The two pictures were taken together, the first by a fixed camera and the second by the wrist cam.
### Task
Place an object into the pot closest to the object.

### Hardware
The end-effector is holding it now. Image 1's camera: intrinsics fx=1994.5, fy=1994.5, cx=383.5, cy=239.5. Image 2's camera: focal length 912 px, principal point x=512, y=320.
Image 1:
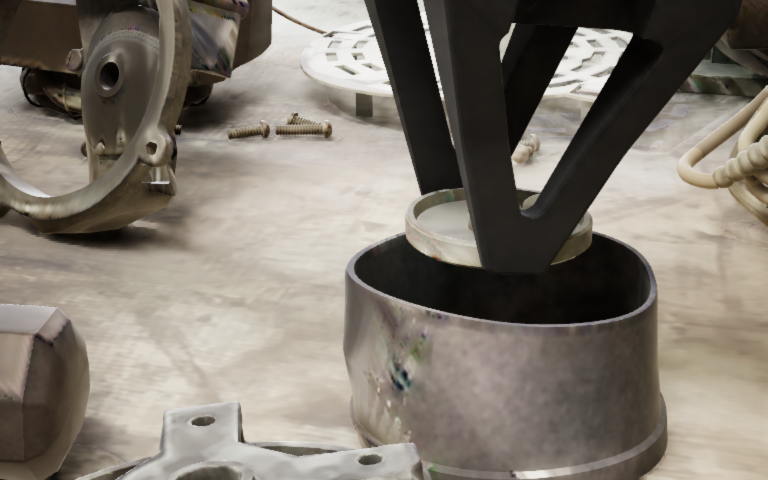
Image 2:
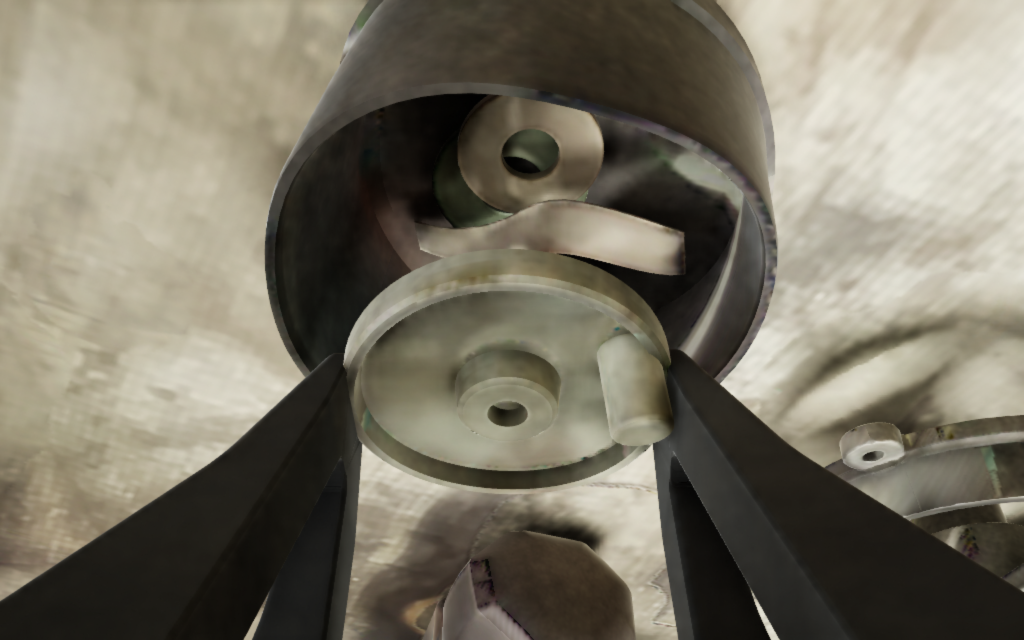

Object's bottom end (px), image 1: x=495, y=238
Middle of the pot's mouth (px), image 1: x=505, y=268
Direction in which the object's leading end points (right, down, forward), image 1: [-0.01, 0.94, 0.33]
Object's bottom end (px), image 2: x=506, y=369
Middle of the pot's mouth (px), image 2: x=509, y=316
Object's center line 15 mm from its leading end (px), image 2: x=505, y=458
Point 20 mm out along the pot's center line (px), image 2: x=510, y=425
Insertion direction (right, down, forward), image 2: [-0.01, -0.68, 0.74]
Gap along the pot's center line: 7.5 mm
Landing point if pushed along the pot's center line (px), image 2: x=506, y=331
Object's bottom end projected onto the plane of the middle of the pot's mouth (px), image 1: x=493, y=268
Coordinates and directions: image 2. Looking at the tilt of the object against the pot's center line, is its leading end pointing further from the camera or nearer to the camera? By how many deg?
Nearer, 2°
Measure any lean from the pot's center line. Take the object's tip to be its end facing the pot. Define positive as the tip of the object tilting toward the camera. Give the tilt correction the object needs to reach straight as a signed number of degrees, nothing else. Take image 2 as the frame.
-2
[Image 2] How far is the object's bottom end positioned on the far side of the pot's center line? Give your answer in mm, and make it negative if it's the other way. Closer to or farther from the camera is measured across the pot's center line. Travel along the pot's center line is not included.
2.9
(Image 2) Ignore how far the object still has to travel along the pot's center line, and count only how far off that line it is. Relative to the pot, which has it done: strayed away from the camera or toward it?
away
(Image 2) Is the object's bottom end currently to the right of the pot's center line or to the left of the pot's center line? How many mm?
Left, 0.4 mm
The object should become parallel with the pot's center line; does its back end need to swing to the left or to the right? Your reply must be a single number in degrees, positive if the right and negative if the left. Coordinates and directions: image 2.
1
